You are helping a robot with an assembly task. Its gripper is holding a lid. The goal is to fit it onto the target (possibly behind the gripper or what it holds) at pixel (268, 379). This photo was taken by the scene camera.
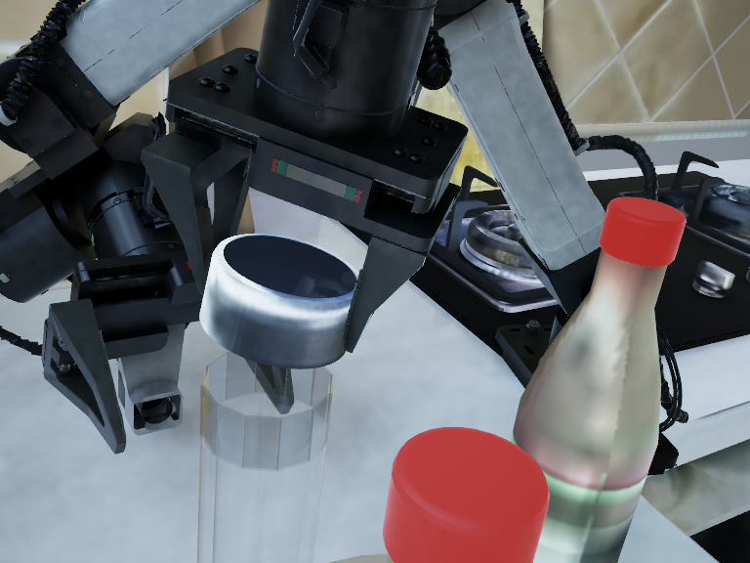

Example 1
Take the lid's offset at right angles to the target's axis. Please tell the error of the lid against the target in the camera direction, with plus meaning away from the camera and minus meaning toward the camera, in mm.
+4.1 mm
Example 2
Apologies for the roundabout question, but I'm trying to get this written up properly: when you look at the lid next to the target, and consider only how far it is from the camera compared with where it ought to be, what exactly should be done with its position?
Move it closer to the camera
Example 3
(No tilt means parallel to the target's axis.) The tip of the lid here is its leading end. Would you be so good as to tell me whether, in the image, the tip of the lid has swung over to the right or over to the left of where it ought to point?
It has swung 9° over to the left.
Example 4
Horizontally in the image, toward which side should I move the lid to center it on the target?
The left.
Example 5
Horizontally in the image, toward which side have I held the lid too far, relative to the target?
The right.
